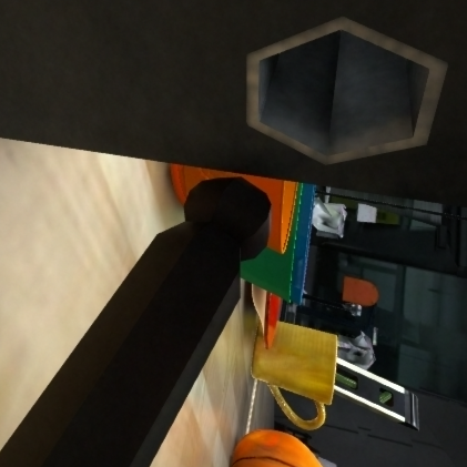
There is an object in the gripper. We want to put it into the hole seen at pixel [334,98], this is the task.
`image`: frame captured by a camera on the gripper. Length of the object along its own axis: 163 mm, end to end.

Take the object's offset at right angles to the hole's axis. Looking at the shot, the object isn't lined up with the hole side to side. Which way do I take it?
Right
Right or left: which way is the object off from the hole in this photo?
It's off to the left.
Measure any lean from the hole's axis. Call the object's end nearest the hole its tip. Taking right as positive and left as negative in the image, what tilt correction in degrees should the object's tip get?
-12°
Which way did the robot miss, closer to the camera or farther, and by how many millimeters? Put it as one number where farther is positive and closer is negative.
+12.9 mm
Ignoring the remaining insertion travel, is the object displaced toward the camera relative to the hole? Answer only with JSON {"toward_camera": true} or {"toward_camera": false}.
{"toward_camera": false}
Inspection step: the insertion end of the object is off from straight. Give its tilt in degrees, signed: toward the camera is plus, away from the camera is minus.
5°
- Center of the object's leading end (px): [242, 193]
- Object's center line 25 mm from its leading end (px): [119, 385]
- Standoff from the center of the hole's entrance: 2.9 mm
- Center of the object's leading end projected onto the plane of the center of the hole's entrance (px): [247, 177]
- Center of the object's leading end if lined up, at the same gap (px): [332, 114]
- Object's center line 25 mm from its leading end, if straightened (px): [179, 410]
